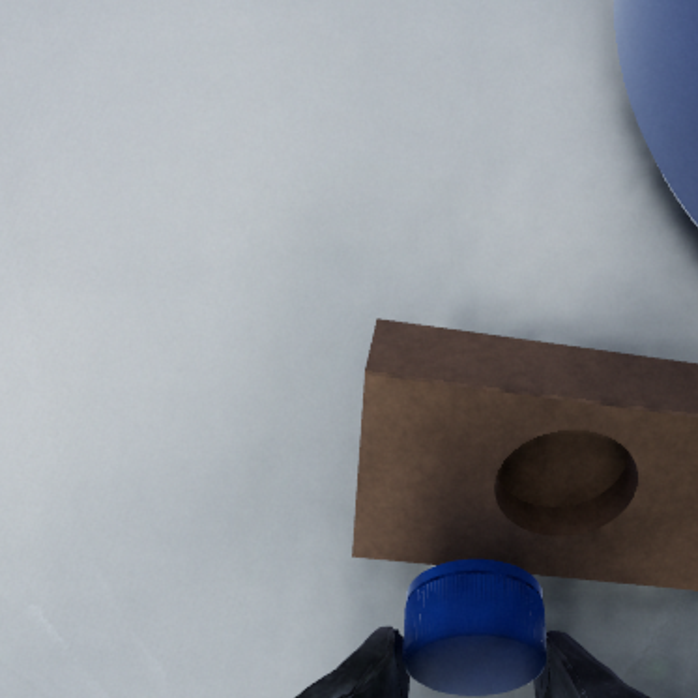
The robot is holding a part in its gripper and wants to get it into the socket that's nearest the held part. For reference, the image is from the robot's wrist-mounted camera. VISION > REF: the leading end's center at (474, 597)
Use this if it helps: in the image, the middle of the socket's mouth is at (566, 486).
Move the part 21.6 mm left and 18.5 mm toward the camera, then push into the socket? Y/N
No. That move goes the wrong way. Tilt the part's tail end 7° toward the camera, pivoting on its leading end. Shift the part 21.6 mm right and 18.5 mm toward the camera. Then guide it straight in.
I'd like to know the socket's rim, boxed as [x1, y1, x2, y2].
[494, 430, 638, 536]
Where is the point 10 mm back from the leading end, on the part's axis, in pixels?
(475, 641)
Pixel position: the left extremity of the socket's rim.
(494, 493)
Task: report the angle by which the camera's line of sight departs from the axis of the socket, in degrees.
43
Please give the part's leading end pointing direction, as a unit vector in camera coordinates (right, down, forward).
[-0.01, -0.70, 0.71]
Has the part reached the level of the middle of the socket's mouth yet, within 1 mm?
No
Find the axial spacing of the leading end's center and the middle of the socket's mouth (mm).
12.3
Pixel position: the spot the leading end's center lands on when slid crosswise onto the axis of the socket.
(574, 529)
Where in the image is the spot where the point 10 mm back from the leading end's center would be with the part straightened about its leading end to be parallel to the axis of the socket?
(475, 638)
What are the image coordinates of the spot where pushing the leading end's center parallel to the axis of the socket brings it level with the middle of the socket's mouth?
(473, 554)
